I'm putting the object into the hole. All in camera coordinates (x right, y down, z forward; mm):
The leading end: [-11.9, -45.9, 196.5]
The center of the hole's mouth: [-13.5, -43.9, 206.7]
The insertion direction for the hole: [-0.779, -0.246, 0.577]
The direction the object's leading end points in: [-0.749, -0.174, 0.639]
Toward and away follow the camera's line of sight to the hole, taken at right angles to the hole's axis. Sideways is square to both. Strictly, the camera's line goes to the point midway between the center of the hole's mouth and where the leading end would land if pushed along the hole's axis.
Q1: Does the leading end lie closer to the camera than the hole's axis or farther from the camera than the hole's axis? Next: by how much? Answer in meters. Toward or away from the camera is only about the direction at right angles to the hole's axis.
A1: closer, 0.0069 m

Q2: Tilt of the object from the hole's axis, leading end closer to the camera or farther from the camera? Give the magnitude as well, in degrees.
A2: farther, 4 degrees

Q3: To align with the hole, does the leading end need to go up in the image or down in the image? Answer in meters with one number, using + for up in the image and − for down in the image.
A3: -0.0043

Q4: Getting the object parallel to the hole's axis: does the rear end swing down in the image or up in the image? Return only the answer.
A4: down
